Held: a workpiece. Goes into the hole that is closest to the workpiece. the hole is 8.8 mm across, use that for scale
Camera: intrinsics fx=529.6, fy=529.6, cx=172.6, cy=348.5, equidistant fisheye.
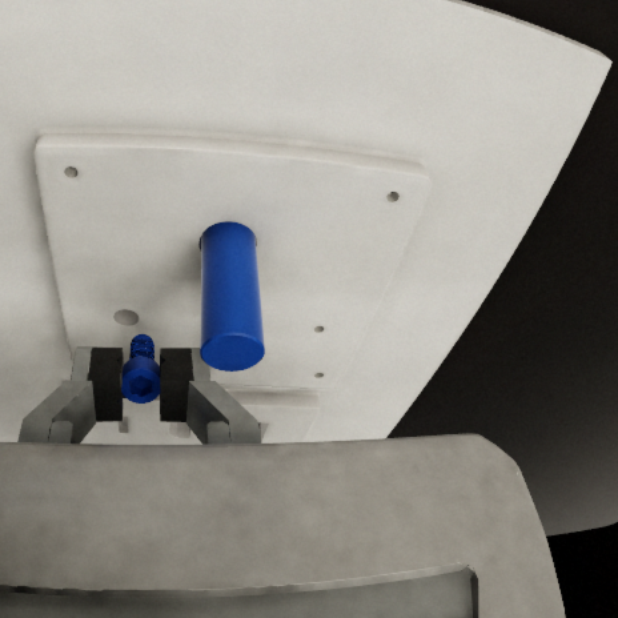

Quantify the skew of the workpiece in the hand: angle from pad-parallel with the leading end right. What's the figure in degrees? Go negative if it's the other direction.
0
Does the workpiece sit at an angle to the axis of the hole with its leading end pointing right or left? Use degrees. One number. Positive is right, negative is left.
-1
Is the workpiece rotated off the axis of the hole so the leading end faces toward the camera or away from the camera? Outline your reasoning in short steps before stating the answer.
If it were straight, the workpiece would be seen about 53° from end-on
It's seen about 27° from end-on
Its rear end leans 53 - 27 = 26° toward the camera, so its leading end points away from the camera
Answer: away
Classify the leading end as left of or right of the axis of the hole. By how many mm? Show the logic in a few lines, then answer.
Leading end at x=142, y=344, hole at x=126, y=318
Gap along the axis ≈ 7.9 mm
Pushed straight in, it lands at x=144, y=327
Its miss has a component of 18.8 px right
Scale that way ≈ 2.8 px/mm
Offset = 18.8 / 2.8 = 6.7 mm
Answer: right, 6.7 mm
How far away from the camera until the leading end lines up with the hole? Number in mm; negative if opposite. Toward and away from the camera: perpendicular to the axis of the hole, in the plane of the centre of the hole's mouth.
-3.8
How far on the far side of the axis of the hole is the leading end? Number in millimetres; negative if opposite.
3.8
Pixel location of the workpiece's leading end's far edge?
x=141, y=355
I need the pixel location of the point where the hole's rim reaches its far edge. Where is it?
x=125, y=326
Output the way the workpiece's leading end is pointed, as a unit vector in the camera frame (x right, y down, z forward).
[-0.04, -0.47, 0.88]
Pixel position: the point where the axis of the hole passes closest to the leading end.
x=124, y=335
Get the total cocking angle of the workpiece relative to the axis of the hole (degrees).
26 deg
